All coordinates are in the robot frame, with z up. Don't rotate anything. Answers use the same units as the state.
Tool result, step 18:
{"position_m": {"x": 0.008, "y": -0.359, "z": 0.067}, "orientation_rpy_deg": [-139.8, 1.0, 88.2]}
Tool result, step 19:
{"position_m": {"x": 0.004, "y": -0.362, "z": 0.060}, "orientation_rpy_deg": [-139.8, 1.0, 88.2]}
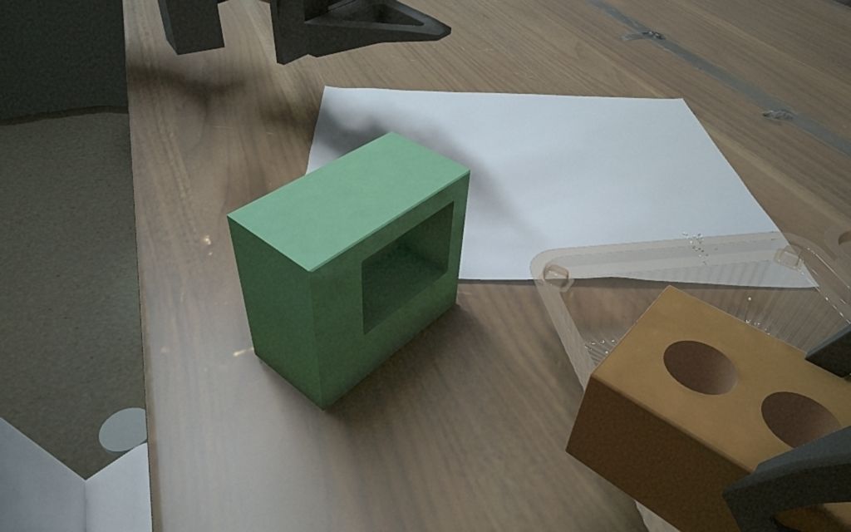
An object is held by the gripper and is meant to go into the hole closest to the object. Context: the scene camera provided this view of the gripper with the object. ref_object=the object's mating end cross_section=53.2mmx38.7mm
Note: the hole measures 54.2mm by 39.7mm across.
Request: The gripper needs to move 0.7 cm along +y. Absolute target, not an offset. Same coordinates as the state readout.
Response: {"x": 0.004, "y": -0.355, "z": 0.060}

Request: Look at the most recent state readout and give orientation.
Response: [-139.8, 1.0, 88.2]

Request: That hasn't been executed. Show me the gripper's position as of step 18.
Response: {"x": 0.008, "y": -0.359, "z": 0.067}
